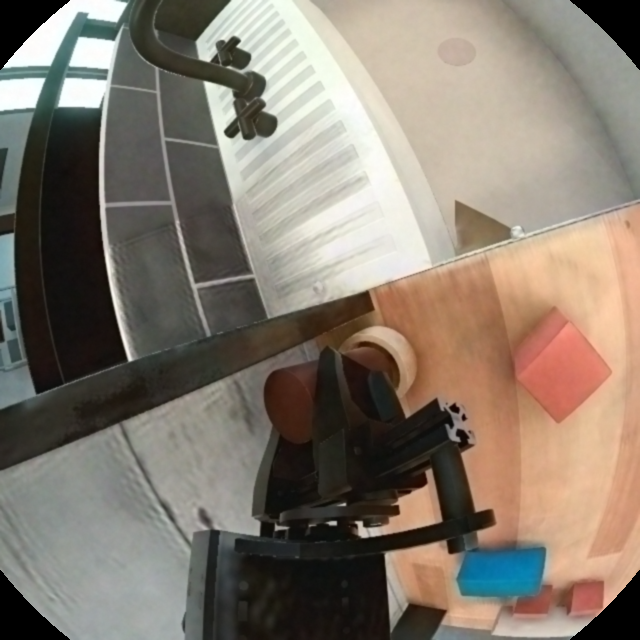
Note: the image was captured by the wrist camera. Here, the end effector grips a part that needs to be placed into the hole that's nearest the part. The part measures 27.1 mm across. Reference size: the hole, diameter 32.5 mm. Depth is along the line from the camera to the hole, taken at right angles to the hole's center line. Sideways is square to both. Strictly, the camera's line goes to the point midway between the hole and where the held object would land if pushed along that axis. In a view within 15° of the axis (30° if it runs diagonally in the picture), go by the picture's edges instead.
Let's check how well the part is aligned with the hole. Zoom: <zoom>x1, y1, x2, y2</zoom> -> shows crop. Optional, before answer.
<zoom>220, 270, 440, 490</zoom>
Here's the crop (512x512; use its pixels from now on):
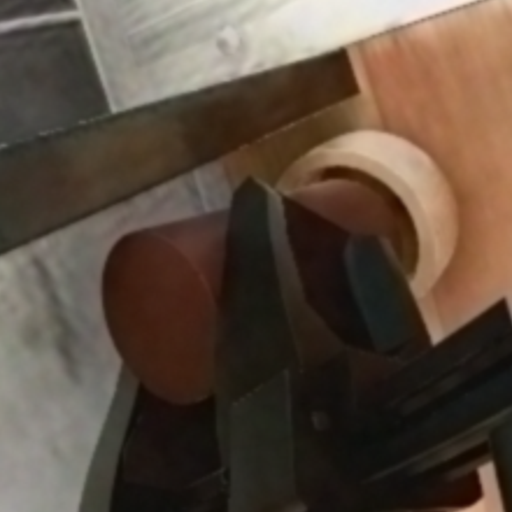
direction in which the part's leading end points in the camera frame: [0.67, -0.08, 0.73]
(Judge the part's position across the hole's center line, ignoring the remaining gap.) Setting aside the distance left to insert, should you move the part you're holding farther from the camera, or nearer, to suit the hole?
Farther
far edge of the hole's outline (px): (301, 278)
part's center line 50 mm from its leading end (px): (159, 318)
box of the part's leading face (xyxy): [292, 179, 403, 307]
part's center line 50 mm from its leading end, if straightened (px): (189, 371)
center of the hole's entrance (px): (346, 240)
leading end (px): (345, 244)
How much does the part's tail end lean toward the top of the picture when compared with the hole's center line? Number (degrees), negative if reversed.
10
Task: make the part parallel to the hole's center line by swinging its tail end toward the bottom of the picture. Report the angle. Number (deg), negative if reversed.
10
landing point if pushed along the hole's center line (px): (357, 233)
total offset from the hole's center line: 3 mm
